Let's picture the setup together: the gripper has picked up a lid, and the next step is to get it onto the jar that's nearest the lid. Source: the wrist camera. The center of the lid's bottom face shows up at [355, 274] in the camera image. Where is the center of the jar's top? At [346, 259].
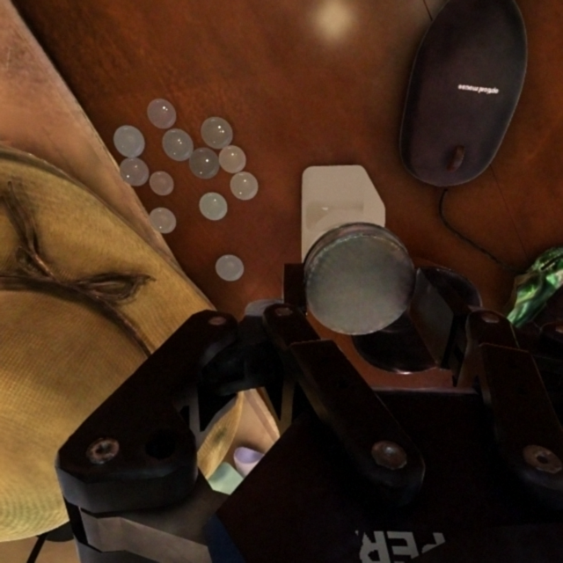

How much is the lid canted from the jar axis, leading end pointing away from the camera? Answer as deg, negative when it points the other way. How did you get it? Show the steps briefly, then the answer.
If it were straight, the lid would be seen about 29° from end-on
It's seen about 27° from end-on
Its tail end leans 29 - 27 = 2° towards the camera, so its leading end points away from the camera
Final answer: 2
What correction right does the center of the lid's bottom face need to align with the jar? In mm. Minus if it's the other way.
-2.0
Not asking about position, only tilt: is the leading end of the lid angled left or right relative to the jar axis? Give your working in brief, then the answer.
Leading end at [355, 274]
10 mm back along its center line: [359, 286]
If it were straight, that would be at [358, 287]
The difference has a component of 1.7 px right
At about 2.68 px/mm, that's 1.7 / 2.68 = 0.6 mm
Its tail end leans asin(0.6 / 10) = 3° that way, so its leading end points left
Final answer: Left
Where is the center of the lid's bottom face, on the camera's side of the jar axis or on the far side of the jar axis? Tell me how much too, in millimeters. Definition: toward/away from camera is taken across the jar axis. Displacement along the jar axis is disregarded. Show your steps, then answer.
Leading end at [355, 274], jar at [346, 259]
Gap along the axis ≈ 31.7 mm
Pushed straight on, it lands at [347, 242]
Its miss has a component of 16.2 px towards the camera
Scale that way ≈ 1.93 px/mm
Offset = 16.2 / 1.93 = 8.4 mm
Final answer: Camera's side, 8.4 mm
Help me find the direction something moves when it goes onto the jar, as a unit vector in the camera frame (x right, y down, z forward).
[0.04, -0.48, 0.88]
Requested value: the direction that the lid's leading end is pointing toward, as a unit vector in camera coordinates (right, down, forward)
[-0.01, -0.43, 0.90]
